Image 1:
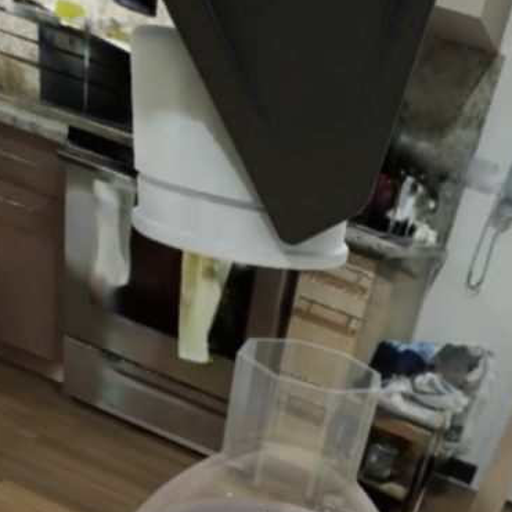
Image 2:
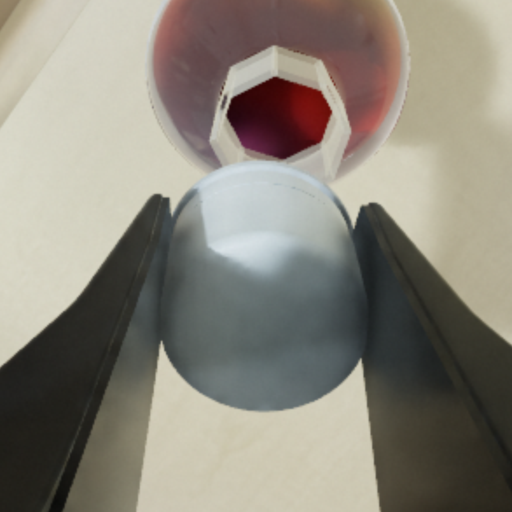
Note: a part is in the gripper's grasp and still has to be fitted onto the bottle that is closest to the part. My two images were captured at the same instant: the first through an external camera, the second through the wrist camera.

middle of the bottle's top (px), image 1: x=314, y=363
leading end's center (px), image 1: x=244, y=241
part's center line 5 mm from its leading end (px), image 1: x=246, y=205
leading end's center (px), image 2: x=260, y=244
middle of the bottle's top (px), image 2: x=279, y=136
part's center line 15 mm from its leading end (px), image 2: x=261, y=296
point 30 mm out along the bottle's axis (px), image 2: x=281, y=198
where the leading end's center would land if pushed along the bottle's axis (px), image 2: x=261, y=208
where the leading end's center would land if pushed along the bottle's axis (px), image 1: x=229, y=341
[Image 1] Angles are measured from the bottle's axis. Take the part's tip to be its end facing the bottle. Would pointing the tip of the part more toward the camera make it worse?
No
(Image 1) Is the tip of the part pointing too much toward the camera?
No
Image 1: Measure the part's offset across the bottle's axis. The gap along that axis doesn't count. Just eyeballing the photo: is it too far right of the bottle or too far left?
It's too far left.
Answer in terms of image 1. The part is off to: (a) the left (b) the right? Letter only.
a
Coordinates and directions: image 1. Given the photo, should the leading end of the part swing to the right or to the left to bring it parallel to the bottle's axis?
left
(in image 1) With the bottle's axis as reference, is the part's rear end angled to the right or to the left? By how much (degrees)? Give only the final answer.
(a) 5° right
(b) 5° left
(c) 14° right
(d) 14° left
b
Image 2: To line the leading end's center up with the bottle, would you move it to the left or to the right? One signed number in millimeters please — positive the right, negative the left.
3.4
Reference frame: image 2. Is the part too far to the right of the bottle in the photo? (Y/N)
N
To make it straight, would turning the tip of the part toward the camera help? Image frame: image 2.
No
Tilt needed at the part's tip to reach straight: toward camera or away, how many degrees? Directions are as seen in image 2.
Away, 6°
